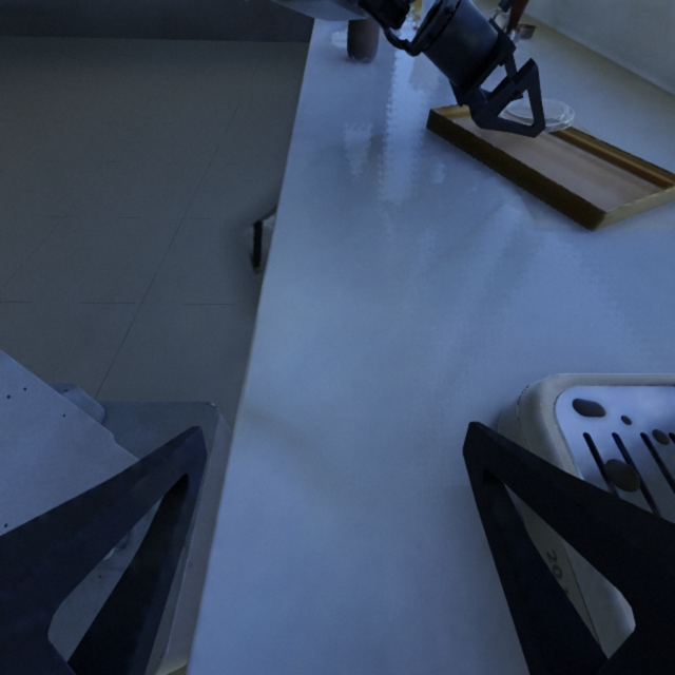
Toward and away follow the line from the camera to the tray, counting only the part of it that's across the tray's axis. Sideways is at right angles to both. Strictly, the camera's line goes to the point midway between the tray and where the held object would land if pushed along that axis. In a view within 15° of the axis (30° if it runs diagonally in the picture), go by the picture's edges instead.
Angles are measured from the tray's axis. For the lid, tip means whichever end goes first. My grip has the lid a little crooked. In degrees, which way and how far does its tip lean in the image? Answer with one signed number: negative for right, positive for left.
-5.7°

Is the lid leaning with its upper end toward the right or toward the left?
Its upper end is leaning toward the left.

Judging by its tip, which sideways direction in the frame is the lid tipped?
Right

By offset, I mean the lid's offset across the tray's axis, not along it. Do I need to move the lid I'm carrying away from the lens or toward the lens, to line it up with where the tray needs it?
I need to move it toward the lens.

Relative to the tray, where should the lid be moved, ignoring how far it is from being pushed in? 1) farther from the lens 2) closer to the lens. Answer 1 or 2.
2

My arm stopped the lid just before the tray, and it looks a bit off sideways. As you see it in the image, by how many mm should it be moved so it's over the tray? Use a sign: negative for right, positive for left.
-21.7 mm

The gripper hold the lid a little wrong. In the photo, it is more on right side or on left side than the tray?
Left side

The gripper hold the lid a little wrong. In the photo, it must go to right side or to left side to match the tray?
Right side
